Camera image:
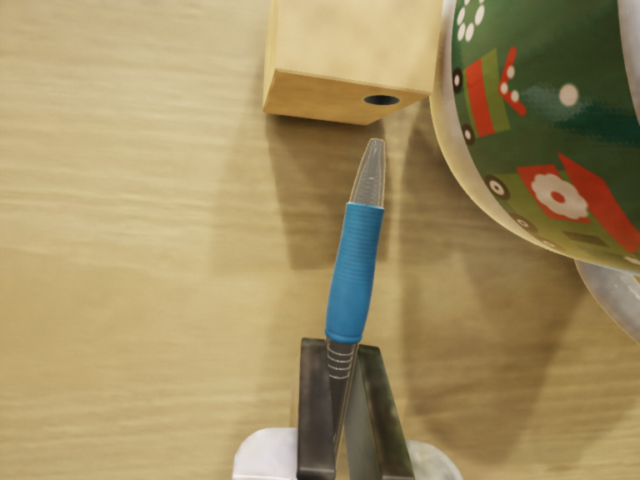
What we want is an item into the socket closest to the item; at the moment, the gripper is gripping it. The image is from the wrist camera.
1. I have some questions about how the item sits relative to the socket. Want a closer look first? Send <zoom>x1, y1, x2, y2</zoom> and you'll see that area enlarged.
<zoom>290, 30, 560, 300</zoom>
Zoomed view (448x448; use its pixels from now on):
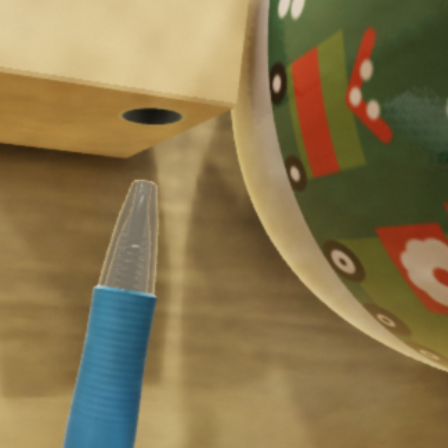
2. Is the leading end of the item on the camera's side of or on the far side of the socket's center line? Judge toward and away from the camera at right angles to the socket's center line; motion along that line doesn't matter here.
Camera's side
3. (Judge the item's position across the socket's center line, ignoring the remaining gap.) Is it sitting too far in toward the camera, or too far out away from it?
Too far in toward the camera
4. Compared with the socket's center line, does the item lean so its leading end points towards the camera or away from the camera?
Away
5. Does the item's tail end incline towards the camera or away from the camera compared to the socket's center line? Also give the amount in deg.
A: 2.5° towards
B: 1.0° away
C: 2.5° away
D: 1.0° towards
A
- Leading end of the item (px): [144, 182]
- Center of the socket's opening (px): [151, 116]
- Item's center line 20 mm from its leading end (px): [121, 309]
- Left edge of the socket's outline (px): [122, 115]
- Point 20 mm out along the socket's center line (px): [140, 239]
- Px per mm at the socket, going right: 6.1
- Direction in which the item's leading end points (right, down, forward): [0.17, -0.98, -0.12]
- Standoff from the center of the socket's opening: 12 mm
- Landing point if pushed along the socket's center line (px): [152, 103]
